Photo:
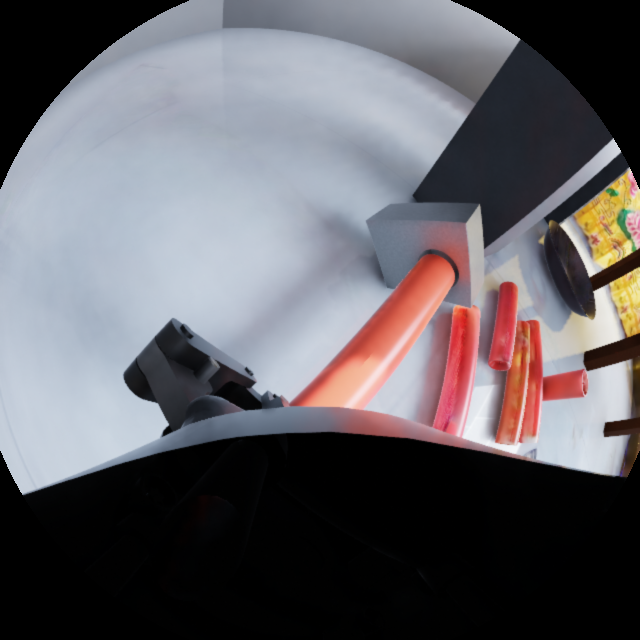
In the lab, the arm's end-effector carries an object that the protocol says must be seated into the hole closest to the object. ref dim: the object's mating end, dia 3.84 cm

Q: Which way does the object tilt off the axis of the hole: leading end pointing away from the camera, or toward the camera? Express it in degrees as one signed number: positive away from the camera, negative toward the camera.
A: -1

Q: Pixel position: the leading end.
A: (436, 271)

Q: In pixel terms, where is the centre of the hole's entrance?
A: (437, 269)

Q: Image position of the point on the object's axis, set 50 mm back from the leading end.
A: (411, 304)

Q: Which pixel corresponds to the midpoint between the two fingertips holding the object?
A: (297, 433)

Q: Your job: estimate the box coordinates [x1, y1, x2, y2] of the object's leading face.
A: [419, 253, 455, 288]

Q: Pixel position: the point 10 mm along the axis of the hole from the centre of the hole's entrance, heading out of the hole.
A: (433, 275)

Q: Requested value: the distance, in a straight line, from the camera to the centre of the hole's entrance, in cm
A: 23.0 cm

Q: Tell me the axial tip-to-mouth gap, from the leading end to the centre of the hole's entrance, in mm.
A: 0.5 mm

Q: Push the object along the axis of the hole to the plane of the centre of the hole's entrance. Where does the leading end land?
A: (436, 271)

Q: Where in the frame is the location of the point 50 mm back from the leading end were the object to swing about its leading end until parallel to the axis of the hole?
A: (411, 304)

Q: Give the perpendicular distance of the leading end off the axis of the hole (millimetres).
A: 2.0 mm
